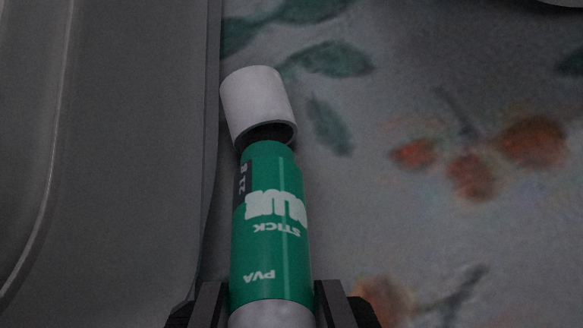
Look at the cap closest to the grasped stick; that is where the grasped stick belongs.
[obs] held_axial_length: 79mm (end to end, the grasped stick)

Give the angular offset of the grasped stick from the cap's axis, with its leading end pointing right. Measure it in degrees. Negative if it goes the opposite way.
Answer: 10.2
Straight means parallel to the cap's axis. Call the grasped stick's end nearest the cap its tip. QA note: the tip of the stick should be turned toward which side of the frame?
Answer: Left
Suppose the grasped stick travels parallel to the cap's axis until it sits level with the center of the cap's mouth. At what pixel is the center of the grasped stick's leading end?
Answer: (261, 139)
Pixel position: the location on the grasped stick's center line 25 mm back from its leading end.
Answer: (269, 213)
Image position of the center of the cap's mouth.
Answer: (266, 138)
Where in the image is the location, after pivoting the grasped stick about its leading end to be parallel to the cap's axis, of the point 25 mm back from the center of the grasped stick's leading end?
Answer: (286, 224)
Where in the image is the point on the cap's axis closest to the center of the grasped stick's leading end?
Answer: (272, 159)
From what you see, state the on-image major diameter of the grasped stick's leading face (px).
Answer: 54 px
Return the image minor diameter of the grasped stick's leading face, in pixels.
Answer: 40 px
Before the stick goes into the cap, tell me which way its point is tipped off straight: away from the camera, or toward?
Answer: Away
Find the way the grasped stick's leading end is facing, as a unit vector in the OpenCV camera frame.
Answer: [-0.04, -0.69, 0.72]
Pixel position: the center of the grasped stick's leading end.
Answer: (268, 160)
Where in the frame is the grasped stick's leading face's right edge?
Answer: (294, 155)
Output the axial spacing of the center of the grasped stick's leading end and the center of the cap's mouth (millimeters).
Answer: 8.9 mm
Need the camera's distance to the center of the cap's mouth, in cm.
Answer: 20.4 cm
